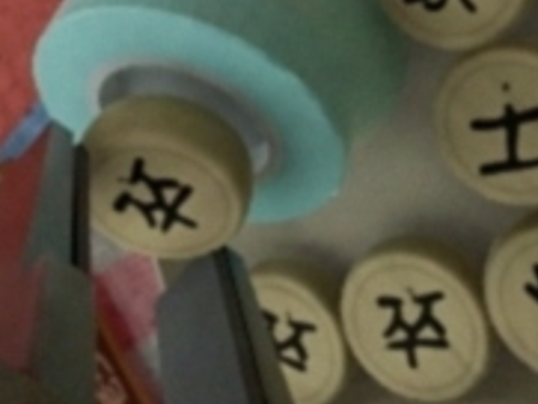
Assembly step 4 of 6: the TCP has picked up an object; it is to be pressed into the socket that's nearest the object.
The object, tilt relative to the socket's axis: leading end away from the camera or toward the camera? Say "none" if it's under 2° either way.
away
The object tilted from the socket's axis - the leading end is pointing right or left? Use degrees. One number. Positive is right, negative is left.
-6
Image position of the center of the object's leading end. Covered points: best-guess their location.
x=170, y=150
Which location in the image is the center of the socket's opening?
x=181, y=126
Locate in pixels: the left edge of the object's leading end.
x=92, y=122
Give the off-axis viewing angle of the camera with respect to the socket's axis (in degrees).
59°
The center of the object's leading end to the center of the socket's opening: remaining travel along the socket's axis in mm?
5.2 mm
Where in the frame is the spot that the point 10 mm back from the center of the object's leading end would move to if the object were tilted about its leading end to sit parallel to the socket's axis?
x=147, y=203
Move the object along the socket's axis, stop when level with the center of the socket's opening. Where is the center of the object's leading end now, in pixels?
x=181, y=125
